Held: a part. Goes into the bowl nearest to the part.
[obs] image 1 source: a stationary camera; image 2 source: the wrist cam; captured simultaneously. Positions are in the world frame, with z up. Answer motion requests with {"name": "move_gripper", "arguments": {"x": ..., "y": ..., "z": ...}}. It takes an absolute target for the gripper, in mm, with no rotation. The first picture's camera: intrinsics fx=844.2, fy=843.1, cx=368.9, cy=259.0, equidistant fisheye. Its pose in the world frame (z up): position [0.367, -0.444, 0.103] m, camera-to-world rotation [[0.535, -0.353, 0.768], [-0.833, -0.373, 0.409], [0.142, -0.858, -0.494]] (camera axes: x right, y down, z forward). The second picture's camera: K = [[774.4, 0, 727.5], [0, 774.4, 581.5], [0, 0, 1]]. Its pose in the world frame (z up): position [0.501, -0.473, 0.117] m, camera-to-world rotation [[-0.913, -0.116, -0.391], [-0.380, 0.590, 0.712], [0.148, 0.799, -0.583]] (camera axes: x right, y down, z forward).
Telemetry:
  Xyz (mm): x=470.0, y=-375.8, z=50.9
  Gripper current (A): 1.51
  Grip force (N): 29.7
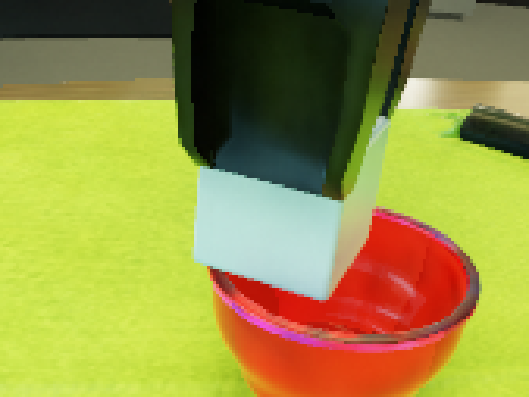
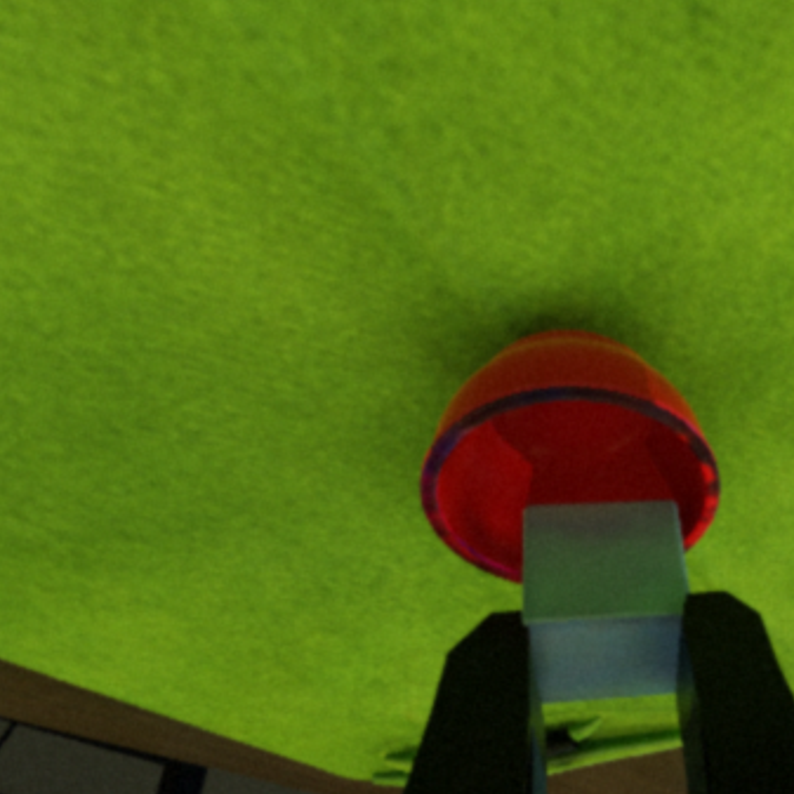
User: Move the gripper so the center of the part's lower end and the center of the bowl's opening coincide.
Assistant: {"name": "move_gripper", "arguments": {"x": 476.6, "y": -384.1, "z": 49.9}}
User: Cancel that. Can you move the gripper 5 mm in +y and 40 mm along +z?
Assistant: {"name": "move_gripper", "arguments": {"x": 470.0, "y": -370.8, "z": 90.9}}
